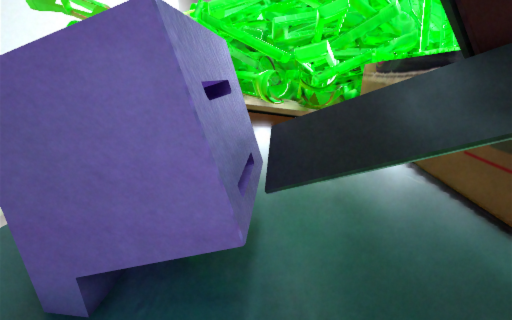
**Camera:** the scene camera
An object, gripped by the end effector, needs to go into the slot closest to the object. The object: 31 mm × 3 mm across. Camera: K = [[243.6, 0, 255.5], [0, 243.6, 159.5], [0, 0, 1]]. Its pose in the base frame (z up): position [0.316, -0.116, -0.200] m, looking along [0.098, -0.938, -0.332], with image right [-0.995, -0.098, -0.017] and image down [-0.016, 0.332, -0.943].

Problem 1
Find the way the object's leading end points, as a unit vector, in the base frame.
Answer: [0.91, -0.20, -0.36]

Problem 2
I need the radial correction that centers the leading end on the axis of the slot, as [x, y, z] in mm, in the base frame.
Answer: [-1.0, -2.0, -3.6]

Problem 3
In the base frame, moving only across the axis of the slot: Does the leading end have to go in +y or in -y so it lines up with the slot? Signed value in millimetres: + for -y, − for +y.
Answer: 2.0

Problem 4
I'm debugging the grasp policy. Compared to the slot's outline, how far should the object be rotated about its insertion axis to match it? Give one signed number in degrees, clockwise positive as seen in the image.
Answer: 24°

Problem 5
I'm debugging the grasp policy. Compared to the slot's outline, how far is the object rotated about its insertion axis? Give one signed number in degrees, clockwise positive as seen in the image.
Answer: -24°

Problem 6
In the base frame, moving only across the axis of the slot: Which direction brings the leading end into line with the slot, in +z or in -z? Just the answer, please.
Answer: -z

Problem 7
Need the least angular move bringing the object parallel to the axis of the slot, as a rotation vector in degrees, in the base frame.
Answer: [3, -6, 11]

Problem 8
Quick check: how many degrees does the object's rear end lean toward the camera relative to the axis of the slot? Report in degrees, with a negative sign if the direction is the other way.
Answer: 12

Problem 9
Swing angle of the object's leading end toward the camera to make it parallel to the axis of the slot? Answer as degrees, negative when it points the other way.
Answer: 12

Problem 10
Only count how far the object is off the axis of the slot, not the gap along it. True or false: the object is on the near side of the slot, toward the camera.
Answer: True

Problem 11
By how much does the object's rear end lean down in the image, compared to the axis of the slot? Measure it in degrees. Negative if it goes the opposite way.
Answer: -2

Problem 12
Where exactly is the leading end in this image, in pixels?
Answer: [270, 157]

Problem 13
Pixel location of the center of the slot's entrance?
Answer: [247, 171]

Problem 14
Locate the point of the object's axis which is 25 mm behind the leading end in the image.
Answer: [346, 134]

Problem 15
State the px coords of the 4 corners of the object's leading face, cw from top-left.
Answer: [271, 126], [274, 131], [268, 196], [264, 191]

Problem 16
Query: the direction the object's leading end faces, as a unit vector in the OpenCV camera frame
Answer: [-0.88, 0.26, 0.39]

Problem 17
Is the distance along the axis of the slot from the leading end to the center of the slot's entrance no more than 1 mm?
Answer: No

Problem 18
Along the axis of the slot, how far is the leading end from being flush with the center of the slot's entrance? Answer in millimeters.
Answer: 9.5 mm

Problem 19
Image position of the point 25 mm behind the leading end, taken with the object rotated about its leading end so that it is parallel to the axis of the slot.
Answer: [346, 137]

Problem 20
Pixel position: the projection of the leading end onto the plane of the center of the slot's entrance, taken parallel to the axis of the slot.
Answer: [243, 163]
